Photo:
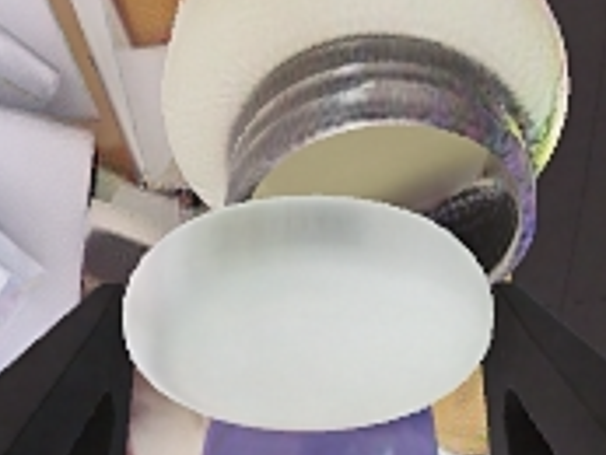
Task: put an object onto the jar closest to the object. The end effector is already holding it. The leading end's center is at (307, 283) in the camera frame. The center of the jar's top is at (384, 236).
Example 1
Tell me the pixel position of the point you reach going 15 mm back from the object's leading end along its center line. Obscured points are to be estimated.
(308, 379)
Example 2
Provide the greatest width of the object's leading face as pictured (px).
320 px
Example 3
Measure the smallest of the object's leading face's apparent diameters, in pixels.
167 px
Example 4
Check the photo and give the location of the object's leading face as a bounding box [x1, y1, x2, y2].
[146, 186, 466, 353]
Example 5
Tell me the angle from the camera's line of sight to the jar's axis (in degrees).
46°
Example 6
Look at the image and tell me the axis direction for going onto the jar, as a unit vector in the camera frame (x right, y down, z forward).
[-0.01, -0.56, 0.83]
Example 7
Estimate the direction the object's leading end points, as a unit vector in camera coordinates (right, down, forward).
[0.00, -0.70, 0.72]
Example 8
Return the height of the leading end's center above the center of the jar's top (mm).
9.6 mm
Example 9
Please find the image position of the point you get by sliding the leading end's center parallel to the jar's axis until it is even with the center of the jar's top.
(306, 236)
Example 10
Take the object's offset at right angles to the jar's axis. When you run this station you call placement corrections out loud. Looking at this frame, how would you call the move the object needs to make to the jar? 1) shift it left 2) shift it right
2
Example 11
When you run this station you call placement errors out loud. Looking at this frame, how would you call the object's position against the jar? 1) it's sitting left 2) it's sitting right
1
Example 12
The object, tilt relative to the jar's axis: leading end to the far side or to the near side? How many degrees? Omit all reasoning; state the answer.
near side, 10°
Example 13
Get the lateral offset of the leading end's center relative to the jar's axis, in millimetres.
11.9 mm
